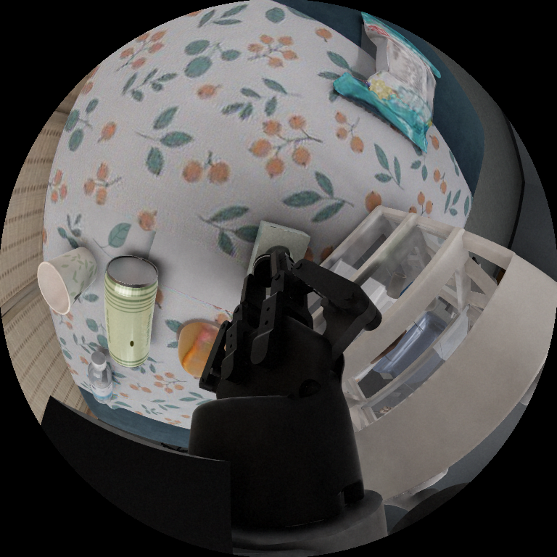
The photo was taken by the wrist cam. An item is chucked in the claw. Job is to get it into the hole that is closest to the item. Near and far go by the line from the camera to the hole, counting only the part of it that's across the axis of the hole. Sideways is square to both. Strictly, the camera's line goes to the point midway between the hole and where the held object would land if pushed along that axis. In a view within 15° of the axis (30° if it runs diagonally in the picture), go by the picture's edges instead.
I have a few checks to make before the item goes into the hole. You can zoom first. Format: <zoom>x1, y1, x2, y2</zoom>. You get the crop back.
<zoom>230, 220, 330, 320</zoom>
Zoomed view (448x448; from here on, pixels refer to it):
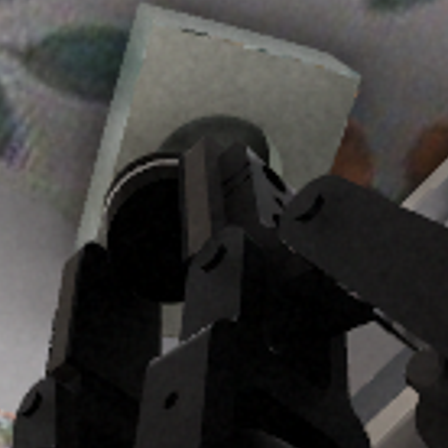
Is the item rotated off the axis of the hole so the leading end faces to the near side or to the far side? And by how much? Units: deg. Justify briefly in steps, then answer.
If it were straight, the item would be seen about 23° from end-on
It's seen about 23° from end-on
Its rear end leans 23 - 23 = 0°
Answer: 0°
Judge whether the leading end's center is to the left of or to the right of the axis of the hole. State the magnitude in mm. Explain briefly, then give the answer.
Leading end at (162, 207), hole at (216, 180)
Gap along the axis ≈ 10.4 mm
Pushed straight in, it lands at (156, 190)
Its miss has a component of 58.1 px left
Scale that way ≈ 4.28 px/mm
Offset = 58.1 / 4.28 = 13.6 mm
Answer: left, 13.6 mm
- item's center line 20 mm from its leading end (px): (175, 243)
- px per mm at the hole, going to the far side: 3.9
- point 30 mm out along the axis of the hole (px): (243, 231)
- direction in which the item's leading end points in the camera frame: [-0.19, -0.42, 0.89]
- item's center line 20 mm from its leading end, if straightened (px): (175, 244)
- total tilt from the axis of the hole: 1°
